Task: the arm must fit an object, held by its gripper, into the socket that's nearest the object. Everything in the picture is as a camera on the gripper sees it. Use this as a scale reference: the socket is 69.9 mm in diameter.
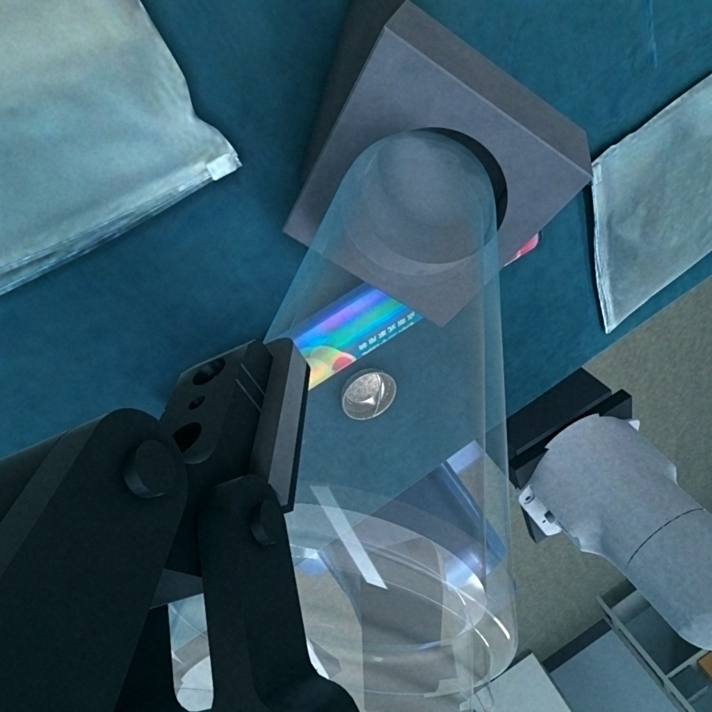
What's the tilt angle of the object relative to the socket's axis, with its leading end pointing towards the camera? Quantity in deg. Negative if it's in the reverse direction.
-3.6

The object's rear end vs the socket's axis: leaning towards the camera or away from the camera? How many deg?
3.6 degrees towards

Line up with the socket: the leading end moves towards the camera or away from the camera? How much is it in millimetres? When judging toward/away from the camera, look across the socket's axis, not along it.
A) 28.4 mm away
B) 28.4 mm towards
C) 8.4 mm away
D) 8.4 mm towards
C

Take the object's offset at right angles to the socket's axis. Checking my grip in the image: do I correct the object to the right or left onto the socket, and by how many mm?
Right, 6.1 mm

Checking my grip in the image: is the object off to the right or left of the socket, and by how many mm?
Left, 6.1 mm

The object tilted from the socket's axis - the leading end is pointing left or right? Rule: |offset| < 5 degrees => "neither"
neither

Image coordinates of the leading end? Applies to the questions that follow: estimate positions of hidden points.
[415, 209]

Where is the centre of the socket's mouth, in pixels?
[431, 202]

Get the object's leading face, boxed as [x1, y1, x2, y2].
[341, 130, 494, 274]

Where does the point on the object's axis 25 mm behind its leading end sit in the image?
[409, 238]

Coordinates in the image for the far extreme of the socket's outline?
[412, 260]

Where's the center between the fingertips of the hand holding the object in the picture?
[339, 471]

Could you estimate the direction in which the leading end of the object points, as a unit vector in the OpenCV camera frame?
[0.18, -0.66, 0.73]

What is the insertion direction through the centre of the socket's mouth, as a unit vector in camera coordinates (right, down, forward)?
[0.24, -0.69, 0.68]

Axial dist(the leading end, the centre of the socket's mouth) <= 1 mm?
no

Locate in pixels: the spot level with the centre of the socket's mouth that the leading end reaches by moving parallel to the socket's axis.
[424, 182]

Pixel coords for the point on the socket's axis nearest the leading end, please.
[423, 230]

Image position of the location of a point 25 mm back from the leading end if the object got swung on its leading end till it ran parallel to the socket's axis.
[405, 240]
